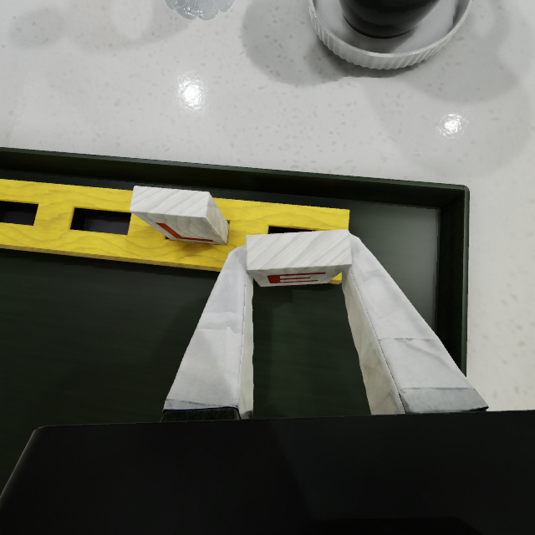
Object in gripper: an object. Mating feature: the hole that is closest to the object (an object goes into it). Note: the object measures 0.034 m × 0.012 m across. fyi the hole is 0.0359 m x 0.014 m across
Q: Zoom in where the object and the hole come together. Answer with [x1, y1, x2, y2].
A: [190, 160, 380, 350]
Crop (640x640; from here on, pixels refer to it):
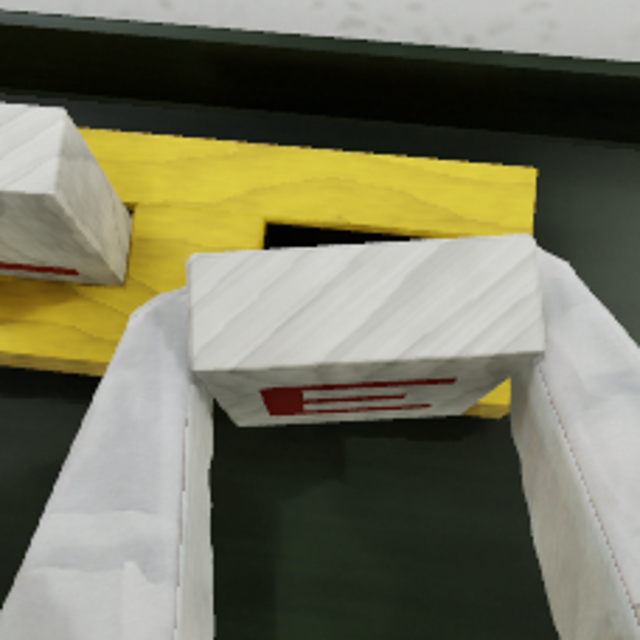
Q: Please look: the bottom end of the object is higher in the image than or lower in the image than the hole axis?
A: Lower
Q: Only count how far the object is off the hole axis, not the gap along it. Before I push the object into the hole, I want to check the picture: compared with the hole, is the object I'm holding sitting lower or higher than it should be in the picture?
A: lower
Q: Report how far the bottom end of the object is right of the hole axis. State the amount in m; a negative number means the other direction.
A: -0.0041
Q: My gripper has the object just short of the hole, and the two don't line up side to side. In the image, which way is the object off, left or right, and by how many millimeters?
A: Left, 4.1 mm
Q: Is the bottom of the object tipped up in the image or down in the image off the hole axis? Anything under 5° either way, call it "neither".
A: neither
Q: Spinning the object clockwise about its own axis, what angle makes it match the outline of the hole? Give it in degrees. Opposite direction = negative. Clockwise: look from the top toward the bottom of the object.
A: 9
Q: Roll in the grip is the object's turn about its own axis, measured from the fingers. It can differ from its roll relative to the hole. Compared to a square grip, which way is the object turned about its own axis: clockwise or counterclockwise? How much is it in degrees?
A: 0°
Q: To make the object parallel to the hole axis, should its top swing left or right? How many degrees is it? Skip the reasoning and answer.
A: Left, 1°
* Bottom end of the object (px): (346, 381)
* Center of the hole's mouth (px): (368, 269)
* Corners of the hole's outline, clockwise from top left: (263, 217), (483, 238), (475, 323), (253, 301)
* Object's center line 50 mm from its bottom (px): (360, 314)
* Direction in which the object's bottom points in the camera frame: [0.05, 0.15, 0.99]
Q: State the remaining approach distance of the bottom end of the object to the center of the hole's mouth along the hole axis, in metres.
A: Unclear when looking along the axis: probably 0.0020 to 0.0200 m. A side view would settle it.
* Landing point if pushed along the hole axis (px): (344, 393)
